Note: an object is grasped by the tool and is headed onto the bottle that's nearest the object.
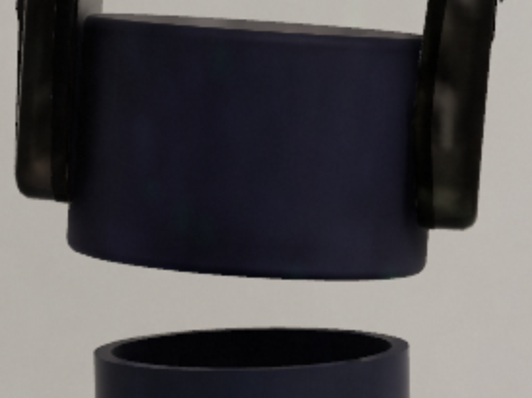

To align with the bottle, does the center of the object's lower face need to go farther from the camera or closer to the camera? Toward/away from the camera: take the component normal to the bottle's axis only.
closer
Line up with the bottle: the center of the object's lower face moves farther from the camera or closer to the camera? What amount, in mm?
10.3 mm closer
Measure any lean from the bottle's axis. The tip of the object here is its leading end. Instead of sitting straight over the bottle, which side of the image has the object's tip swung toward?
Left
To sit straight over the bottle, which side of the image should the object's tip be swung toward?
Right
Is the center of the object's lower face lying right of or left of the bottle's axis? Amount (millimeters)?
0.4 mm left
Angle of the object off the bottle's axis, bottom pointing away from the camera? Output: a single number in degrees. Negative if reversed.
-0.9
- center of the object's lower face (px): (245, 260)
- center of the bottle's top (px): (251, 347)
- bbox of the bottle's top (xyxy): [91, 327, 410, 370]
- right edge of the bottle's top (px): (410, 343)
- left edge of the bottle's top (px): (91, 351)
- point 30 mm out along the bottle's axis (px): (245, 86)
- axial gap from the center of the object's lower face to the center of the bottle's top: 9.0 mm
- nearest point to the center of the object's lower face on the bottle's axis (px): (249, 270)
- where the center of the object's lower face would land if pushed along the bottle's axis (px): (247, 336)
